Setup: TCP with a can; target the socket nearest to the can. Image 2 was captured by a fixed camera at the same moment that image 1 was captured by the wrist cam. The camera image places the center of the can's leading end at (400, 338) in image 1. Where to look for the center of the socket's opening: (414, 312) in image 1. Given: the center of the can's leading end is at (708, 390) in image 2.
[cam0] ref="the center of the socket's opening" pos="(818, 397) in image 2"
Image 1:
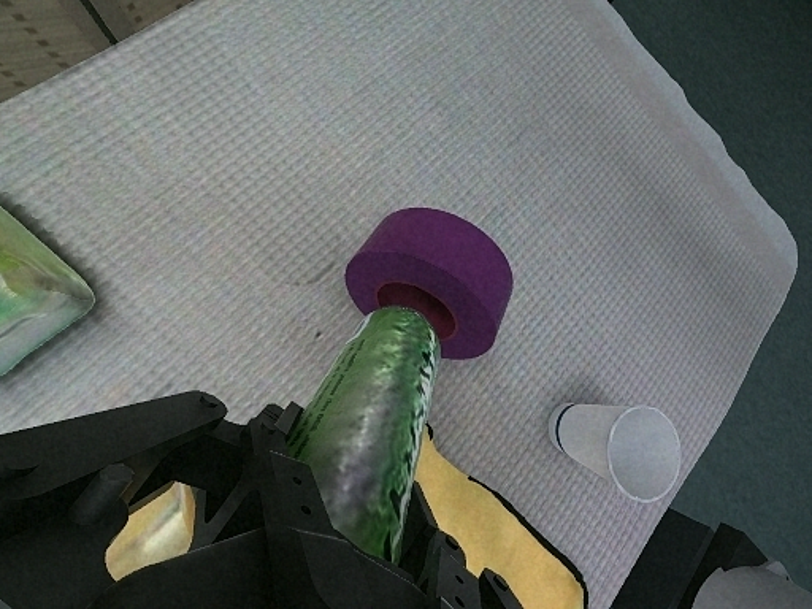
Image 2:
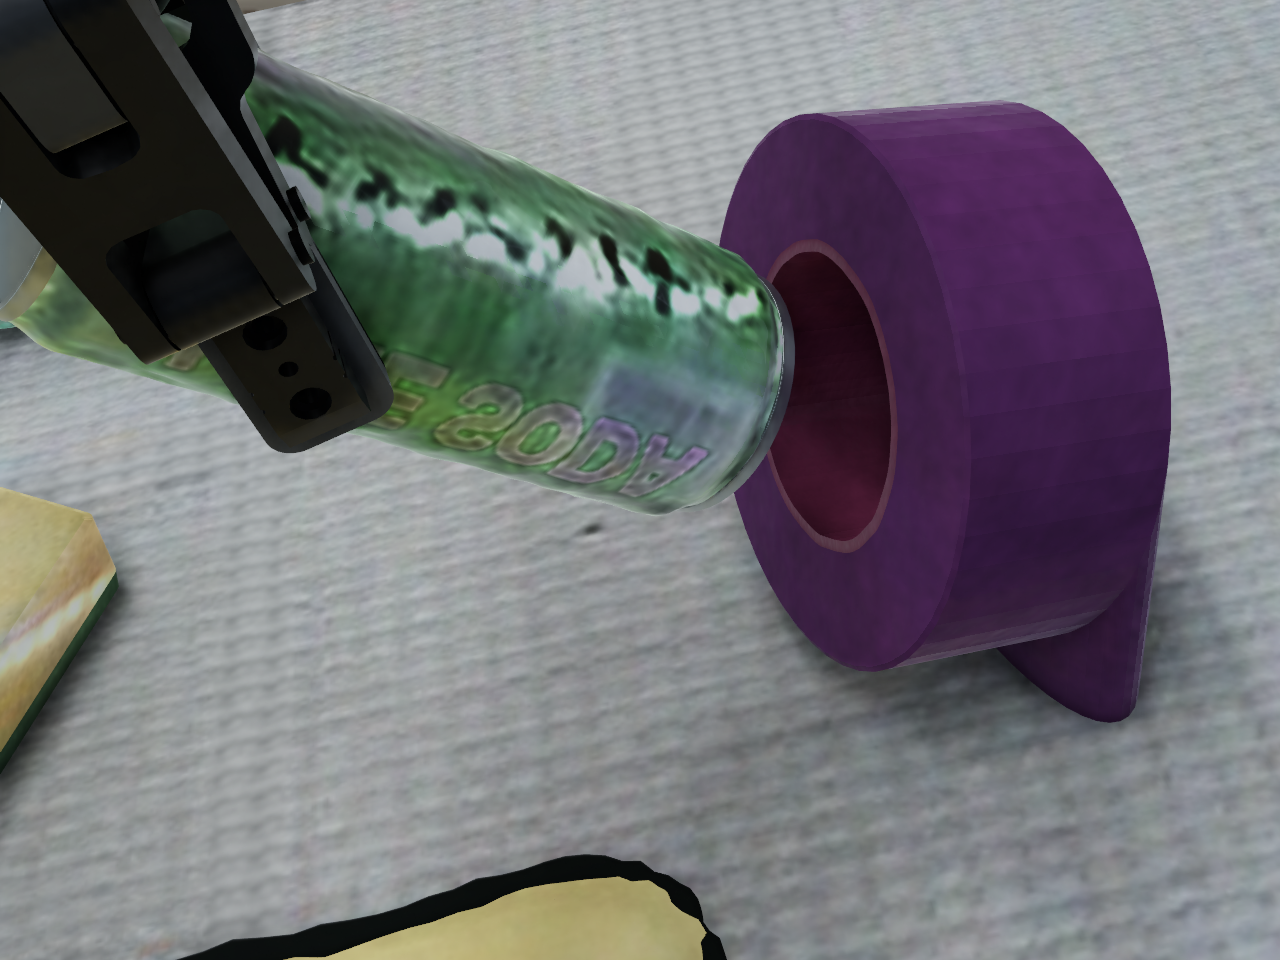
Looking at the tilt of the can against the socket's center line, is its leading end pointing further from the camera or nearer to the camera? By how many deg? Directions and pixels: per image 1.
further, 27°
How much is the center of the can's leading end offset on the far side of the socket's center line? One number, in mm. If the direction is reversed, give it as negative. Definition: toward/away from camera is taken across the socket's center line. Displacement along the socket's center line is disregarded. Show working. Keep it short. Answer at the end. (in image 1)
Image 1: leading end at (400, 338), socket at (414, 312)
Image 2: leading end at (708, 390), socket at (818, 397)
Let g be the gap along the axis, d the offset away from image 1's camera, and s the offset to the right in image 1
s ≈ -0.3 mm
In image 1 it looks 19.8 mm out along the axis: 0.86 g + 0.51 d = 19.8
In image 2 it looks -4.5 mm across the axis (down is positive): 0.85 d + 0.53 s = -4.5
Solving: g = 26.1 mm, d = -5.1 mm
Answer: -5.1
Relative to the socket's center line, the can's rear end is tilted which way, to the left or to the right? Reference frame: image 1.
right
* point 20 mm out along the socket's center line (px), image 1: (402, 334)
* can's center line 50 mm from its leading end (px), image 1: (378, 390)
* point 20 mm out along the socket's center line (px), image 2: (733, 409)
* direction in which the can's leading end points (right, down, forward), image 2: [0.78, 0.23, 0.59]
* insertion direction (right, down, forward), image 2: [0.93, -0.14, 0.33]
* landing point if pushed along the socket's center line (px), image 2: (821, 375)
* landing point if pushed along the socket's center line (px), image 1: (416, 309)
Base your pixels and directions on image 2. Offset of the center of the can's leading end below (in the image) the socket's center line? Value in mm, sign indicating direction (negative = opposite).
-4.6
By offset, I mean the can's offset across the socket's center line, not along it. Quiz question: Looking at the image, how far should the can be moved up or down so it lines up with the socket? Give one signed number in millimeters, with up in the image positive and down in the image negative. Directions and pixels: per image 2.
-4.6 mm
